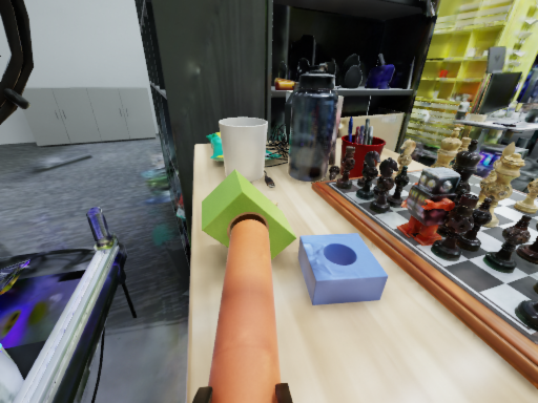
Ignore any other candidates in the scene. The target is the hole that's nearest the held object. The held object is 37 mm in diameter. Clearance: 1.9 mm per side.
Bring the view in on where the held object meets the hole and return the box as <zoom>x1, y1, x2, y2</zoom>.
<zoom>180, 140, 410, 370</zoom>
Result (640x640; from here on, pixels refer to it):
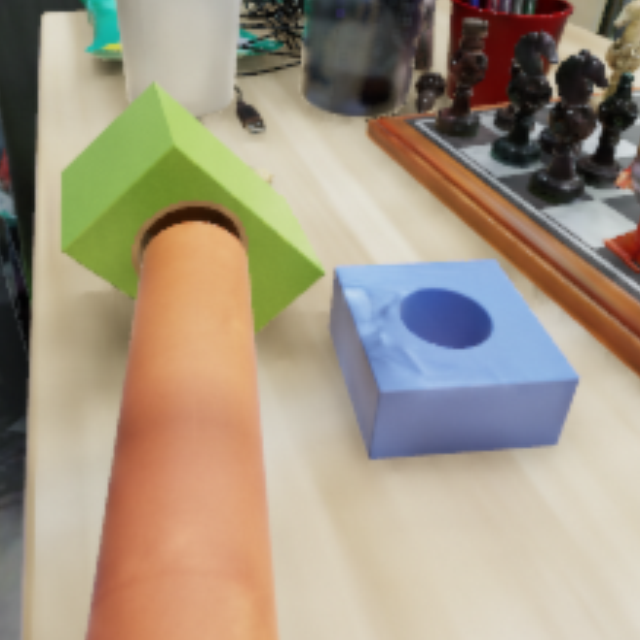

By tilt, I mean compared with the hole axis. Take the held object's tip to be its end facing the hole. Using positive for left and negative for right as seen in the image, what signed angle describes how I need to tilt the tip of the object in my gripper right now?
10.3°

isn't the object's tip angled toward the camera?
no

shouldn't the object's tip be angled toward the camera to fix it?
yes

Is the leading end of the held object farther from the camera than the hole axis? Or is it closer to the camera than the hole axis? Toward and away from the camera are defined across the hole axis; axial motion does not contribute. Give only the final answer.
closer

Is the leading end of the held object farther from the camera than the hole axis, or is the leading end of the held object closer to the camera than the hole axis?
closer

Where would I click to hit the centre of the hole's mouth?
[190, 251]

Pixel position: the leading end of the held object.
[195, 265]

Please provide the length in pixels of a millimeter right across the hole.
2.6

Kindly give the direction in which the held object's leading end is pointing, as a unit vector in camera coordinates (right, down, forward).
[-0.05, -0.47, 0.88]

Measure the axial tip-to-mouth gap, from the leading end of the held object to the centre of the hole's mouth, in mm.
26.3 mm

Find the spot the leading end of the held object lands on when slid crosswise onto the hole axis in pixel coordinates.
[202, 292]

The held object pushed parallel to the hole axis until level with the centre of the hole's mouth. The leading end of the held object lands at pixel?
[183, 225]
